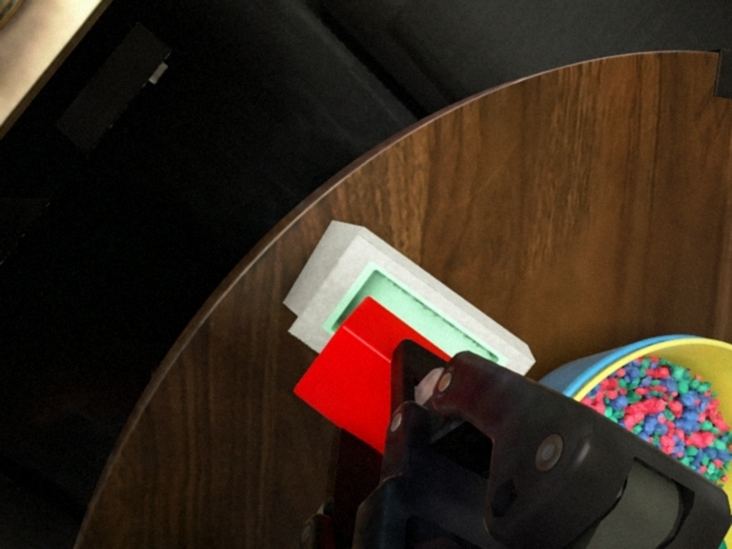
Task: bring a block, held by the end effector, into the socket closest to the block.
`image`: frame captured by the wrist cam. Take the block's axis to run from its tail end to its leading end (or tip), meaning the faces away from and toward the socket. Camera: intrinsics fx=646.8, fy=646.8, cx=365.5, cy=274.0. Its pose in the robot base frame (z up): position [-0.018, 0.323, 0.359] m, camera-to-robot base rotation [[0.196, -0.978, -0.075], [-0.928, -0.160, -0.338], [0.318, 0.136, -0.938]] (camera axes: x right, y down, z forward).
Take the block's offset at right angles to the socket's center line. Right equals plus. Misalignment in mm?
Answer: 2 mm
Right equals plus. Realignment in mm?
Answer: -2 mm
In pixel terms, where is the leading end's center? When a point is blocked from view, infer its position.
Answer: (415, 379)
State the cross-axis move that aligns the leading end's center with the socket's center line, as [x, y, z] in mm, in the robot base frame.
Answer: [-0.5, 1.7, -0.8]
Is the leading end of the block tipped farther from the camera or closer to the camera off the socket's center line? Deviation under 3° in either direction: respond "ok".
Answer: closer
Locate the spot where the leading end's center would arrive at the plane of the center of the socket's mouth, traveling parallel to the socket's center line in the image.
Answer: (419, 343)
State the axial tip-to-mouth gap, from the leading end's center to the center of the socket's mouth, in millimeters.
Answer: 43 mm
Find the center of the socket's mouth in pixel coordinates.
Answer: (414, 343)
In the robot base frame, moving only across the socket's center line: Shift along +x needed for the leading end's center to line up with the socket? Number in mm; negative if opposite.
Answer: -1
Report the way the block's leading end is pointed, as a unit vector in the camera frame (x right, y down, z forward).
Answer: [0.27, -0.26, 0.93]
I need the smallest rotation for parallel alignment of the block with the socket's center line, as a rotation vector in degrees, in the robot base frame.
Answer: [8, 7, -2]
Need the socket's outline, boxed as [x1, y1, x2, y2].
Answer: [330, 267, 500, 417]
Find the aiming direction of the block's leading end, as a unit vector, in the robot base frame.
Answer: [0.24, -0.52, -0.82]
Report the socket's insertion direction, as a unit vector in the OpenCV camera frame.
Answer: [0.11, -0.17, 0.98]
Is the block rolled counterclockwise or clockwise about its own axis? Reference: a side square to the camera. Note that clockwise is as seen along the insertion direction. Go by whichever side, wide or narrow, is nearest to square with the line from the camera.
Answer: clockwise
